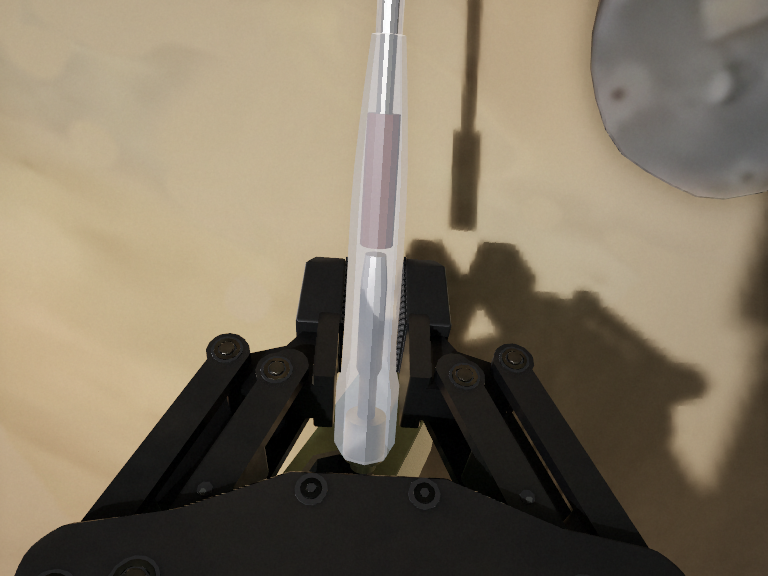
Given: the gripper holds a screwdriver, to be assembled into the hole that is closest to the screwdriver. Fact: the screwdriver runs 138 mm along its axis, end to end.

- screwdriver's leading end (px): (362, 467)
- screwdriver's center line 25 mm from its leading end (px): (368, 371)
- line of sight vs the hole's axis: 45.8 degrees
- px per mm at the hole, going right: 4.1
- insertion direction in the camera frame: [-0.12, 0.89, 0.45]
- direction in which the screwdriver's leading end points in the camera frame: [-0.06, 0.94, 0.32]
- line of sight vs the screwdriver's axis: 54.5 degrees
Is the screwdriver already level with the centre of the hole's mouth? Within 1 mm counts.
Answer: no
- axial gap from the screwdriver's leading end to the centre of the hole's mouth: 0.55 cm
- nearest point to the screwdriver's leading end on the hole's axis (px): (340, 458)
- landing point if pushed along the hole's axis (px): (360, 485)
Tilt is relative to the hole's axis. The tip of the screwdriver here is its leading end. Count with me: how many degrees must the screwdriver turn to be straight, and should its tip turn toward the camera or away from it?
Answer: 7.8 degrees, away from the camera.
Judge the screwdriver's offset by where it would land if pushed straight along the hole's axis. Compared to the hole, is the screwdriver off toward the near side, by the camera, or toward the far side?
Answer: Toward the near side, 2.2 mm.
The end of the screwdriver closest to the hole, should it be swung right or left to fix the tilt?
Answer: It should be swung left.
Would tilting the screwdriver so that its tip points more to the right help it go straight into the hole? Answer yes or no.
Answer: no
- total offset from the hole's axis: 0.61 cm
